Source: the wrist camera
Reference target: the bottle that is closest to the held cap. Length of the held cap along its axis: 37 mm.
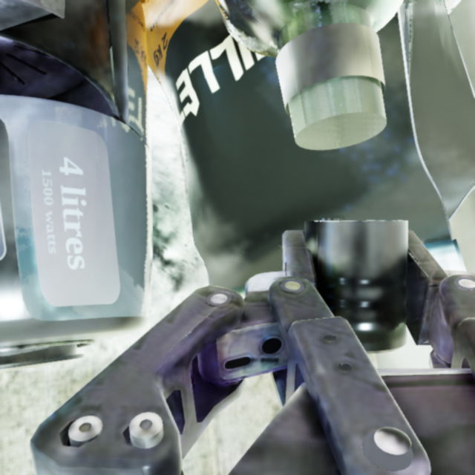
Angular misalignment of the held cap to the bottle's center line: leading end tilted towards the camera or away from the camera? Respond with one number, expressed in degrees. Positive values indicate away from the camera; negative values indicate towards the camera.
-11
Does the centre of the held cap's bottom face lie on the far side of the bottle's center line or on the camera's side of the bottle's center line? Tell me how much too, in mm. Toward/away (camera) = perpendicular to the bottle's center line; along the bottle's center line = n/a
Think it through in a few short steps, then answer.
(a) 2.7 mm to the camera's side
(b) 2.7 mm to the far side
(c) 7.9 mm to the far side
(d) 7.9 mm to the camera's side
Leading end at (355,220), bottle at (340,132)
Gap along the axis ≈ 25.9 mm
Pushed straight on, it lands at (341,141)
Its miss has a component of 9.0 px away from the camera
Scale that way ≈ 1.14 px/mm
Offset = 9.0 / 1.14 = 7.9 mm
So: c
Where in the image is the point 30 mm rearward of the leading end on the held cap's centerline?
(354,317)
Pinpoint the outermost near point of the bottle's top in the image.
(337,115)
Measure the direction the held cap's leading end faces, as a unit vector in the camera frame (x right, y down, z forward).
[-0.01, -1.00, -0.04]
